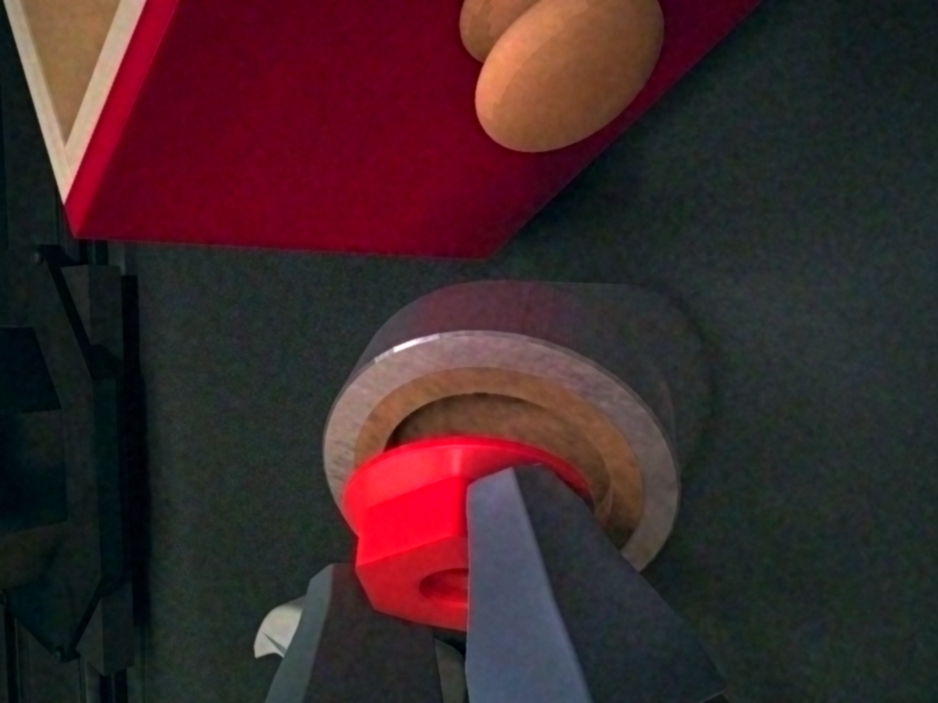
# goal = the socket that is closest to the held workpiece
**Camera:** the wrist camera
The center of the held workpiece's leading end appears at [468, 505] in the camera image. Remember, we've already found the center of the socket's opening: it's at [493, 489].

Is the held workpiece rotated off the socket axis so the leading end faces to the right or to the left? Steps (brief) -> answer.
Leading end at [468, 505]
10 mm back along its center line: [467, 571]
If it were straight, that would be at [454, 558]
The difference has a component of 15.5 px to the right
At about 7.48 px/mm, that's 15.5 / 7.48 = 2.1 mm
Its tail end leans asin(2.1 / 10) = 12° that way, so its leading end points to the left
=> Left

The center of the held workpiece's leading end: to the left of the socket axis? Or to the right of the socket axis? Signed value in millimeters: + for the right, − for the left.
-3.2

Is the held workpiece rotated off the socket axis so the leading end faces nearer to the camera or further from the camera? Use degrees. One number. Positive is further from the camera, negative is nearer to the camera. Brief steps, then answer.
If it were straight, the held workpiece would be seen about 45° from end-on
It's seen about 61° from end-on
Its tail end leans 61 - 45 = 16° further from the camera, so its leading end points nearer to the camera
=> -16

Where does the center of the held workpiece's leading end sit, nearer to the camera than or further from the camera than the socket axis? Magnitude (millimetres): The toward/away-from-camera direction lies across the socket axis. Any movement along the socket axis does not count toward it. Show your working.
Leading end at [468, 505], socket at [493, 489]
Gap along the axis ≈ 16.7 mm
Pushed straight in, it lands at [487, 435]
Its miss has a component of 51.0 px nearer to the camera
Scale that way ≈ 4.48 px/mm
Offset = 51.0 / 4.48 = 11.4 mm
=> Nearer, 11.4 mm

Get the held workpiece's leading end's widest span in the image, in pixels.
250 px

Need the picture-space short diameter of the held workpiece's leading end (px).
126 px
